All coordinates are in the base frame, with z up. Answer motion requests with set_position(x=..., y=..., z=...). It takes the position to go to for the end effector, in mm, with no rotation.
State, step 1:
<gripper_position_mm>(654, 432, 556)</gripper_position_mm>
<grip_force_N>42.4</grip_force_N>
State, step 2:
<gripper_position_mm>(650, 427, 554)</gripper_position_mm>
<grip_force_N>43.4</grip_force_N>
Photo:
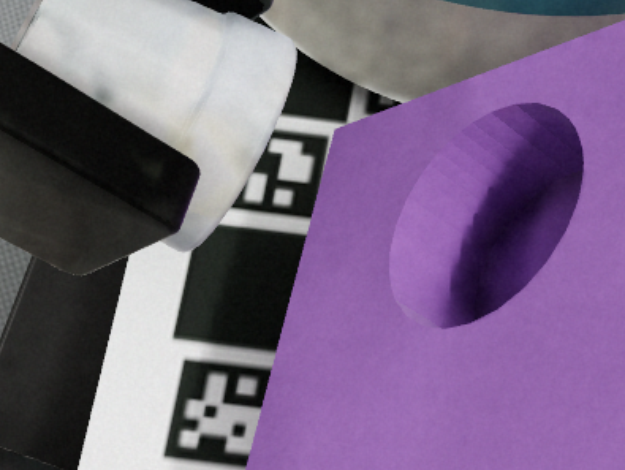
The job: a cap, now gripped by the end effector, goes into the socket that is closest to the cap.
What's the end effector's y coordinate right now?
427
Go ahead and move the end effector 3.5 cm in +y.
set_position(x=650, y=462, z=554)
